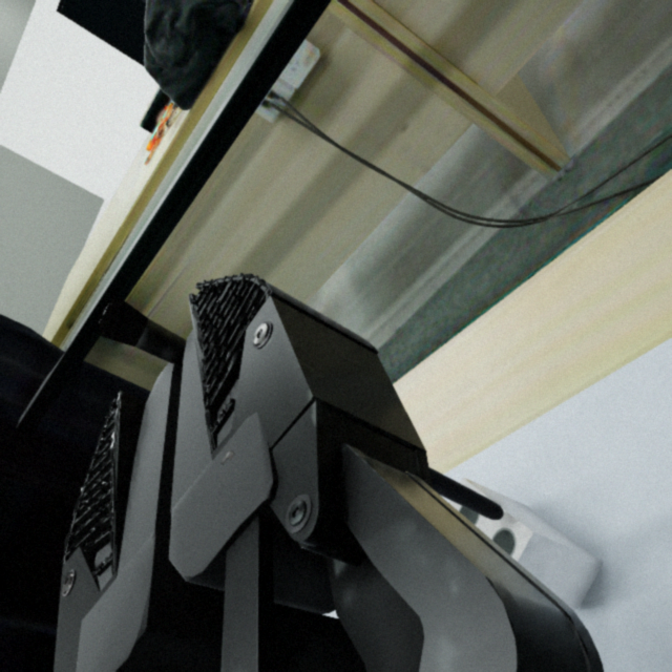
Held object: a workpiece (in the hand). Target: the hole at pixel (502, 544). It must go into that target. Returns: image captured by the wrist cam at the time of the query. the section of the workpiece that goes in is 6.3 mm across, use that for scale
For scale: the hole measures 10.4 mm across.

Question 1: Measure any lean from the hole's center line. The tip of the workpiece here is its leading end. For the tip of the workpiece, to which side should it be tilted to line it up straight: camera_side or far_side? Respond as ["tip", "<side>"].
["tip", "camera_side"]
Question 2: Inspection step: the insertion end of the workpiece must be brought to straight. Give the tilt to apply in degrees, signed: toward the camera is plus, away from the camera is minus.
2°
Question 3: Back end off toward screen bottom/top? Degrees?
Toward screen top, 3°
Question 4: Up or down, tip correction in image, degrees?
Up 3°
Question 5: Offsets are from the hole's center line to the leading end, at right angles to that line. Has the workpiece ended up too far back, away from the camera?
Yes
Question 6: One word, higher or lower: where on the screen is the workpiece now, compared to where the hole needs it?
higher
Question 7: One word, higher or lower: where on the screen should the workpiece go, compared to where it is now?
lower
